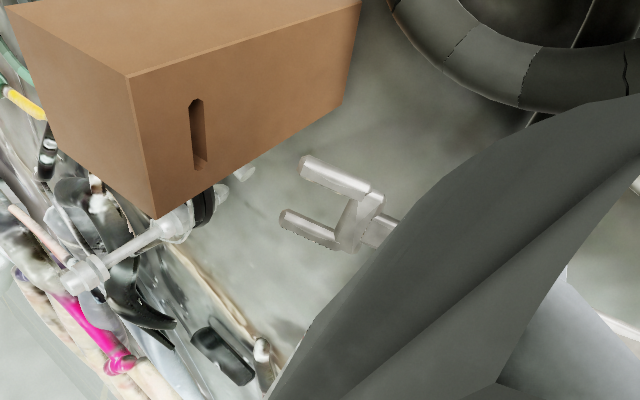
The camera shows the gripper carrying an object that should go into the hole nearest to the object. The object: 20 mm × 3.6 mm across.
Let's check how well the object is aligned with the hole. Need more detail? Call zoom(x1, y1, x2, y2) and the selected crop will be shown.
zoom(70, 0, 370, 300)
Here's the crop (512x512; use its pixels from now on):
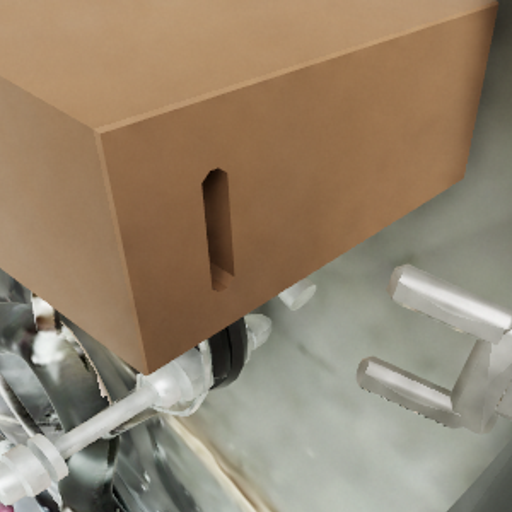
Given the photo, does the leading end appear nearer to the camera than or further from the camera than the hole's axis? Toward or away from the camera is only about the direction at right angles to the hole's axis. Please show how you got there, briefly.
Leading end at [373, 325], hole at [219, 233]
Gap along the axis ≈ 30.2 mm
Pushed straight in, it lands at [208, 226]
Its miss has a component of 13.1 px nearer to the camera
Scale that way ≈ 4.74 px/mm
Offset = 13.1 / 4.74 = 2.8 mm
Answer: Nearer
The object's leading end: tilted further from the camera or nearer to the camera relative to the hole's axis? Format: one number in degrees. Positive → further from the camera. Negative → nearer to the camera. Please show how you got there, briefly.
If it were straight, the object would be seen about 65° from end-on
It's seen about 84° from end-on
Its rear end leans 84 - 65 = 19° further from the camera, so its leading end points nearer to the camera
Answer: -19
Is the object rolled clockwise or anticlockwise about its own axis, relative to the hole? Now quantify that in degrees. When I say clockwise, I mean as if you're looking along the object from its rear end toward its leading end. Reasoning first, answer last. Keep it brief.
Across its leading end, its midline runs from [353, 381] to [397, 261]
Matched to the hole, that would run from [357, 374] to [393, 268]
So it's rolled about 8° clockwise
Answer: Clockwise, 8°
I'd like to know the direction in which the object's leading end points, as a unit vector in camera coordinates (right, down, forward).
[-0.91, -0.41, 0.02]
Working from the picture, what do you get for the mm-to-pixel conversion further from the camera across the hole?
4.6
